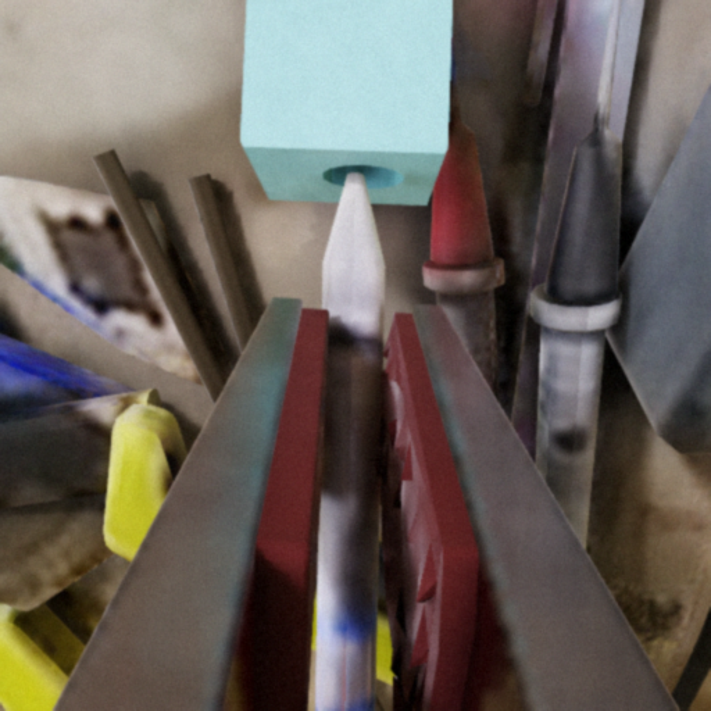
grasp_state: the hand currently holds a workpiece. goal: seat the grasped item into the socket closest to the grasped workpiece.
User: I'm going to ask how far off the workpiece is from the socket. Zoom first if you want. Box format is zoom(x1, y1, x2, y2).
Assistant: zoom(180, 60, 540, 420)
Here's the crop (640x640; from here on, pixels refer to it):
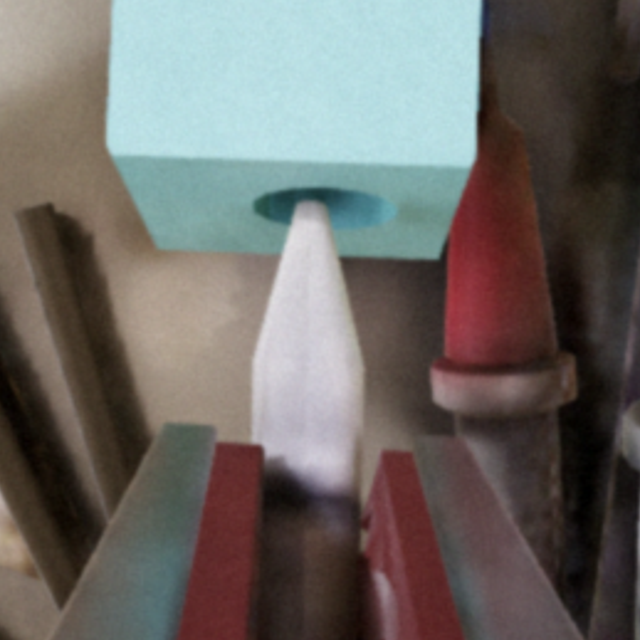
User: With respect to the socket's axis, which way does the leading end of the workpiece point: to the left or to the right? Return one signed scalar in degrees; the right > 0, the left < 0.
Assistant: -1
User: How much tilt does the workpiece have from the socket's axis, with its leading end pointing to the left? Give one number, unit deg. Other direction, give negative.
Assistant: 1
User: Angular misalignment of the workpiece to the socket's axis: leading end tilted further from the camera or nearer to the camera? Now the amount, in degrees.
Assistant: Nearer, 6 degrees
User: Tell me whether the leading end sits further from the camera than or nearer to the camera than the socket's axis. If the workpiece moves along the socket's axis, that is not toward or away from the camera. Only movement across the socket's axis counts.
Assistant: Nearer
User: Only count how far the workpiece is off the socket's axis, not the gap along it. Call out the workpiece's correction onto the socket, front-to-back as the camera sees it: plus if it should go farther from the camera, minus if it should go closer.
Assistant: +3.0 mm
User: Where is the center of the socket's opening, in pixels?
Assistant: (324, 209)
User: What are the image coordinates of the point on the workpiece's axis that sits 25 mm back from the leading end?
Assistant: (303, 583)
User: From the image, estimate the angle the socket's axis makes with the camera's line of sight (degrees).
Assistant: 73 degrees
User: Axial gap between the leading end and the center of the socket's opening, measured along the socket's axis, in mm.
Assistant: 0.4 mm
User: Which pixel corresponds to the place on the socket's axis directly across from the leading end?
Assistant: (324, 215)
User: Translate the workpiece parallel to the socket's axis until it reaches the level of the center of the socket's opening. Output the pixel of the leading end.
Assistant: (312, 195)
